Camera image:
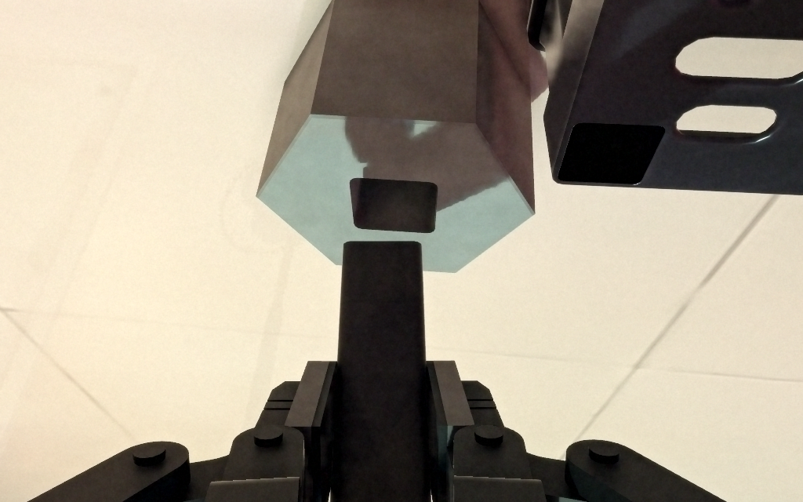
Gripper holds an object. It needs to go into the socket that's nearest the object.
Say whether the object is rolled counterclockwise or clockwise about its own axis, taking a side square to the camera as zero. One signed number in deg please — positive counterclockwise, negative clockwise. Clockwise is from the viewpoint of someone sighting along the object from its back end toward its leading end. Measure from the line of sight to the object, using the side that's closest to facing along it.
1
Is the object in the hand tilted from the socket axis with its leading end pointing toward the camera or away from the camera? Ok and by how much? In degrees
away, 3°
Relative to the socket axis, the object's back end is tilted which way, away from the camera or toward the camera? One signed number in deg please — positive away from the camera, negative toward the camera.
-3
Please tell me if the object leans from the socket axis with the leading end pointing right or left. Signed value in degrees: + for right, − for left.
-5
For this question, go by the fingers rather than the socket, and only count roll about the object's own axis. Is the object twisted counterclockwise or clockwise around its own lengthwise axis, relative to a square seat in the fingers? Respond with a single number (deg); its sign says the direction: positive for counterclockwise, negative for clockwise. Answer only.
0
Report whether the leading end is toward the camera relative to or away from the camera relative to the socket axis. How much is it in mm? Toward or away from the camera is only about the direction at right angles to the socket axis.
toward, 4.3 mm
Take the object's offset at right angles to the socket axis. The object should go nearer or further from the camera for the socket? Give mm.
Further, 4.3 mm.
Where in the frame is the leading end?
(382, 263)
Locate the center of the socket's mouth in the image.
(393, 206)
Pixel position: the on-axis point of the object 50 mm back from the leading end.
(381, 437)
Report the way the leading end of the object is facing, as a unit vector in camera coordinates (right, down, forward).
[-0.01, -0.81, 0.59]
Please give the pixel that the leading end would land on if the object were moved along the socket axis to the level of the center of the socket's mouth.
(389, 197)
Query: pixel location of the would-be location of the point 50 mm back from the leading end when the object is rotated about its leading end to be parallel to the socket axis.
(362, 440)
